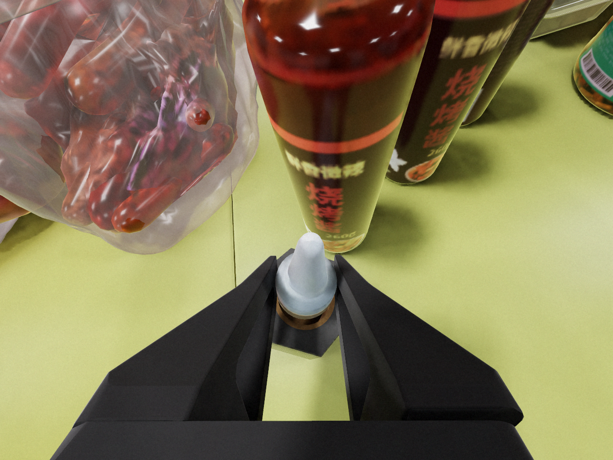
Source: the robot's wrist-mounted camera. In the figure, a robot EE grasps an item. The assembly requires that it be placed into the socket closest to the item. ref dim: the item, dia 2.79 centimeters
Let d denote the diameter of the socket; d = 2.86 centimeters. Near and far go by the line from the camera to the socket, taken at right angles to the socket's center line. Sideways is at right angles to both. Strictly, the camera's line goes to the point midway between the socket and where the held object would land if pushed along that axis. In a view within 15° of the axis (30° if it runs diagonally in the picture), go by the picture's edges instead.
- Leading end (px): (304, 290)
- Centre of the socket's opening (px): (304, 296)
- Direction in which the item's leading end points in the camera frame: [-0.04, 0.46, 0.89]
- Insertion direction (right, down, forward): [-0.17, 0.50, 0.85]
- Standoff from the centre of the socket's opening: 11 mm
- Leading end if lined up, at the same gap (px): (308, 291)
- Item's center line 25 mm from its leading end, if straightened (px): (315, 273)
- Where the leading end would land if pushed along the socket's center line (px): (301, 295)
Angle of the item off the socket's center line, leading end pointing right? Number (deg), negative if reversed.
5
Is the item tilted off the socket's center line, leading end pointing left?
No
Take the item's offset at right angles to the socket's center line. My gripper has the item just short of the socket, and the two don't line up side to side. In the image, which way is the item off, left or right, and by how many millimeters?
Left, 2 mm
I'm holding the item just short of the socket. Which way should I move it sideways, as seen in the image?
Right.
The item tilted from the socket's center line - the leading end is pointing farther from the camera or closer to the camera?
Farther
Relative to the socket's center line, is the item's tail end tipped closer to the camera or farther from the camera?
Closer
